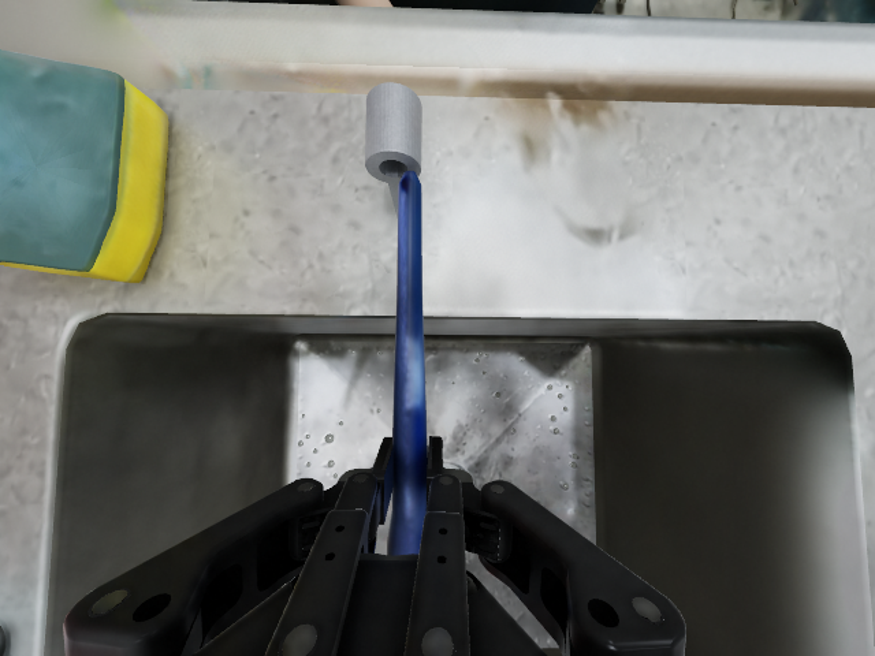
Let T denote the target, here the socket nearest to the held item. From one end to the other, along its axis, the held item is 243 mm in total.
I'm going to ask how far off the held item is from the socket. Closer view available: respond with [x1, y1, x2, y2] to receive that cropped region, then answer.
[340, 130, 500, 290]
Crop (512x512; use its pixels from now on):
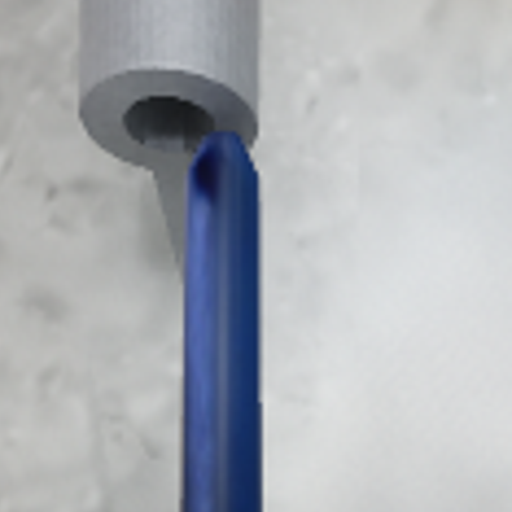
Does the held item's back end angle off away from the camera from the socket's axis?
Yes
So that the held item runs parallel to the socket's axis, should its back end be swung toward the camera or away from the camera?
Toward
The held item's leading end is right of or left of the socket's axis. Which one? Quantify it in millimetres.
Right, 6.9 mm
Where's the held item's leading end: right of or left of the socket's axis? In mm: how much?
Right, 6.9 mm
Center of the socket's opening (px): [170, 125]
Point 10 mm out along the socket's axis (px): [169, 199]
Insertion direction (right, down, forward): [0.01, -1.00, 0.06]
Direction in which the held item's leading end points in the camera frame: [0.01, -0.99, -0.17]
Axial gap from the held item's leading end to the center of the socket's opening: 1.7 mm
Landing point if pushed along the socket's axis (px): [222, 126]
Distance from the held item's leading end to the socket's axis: 6.9 mm
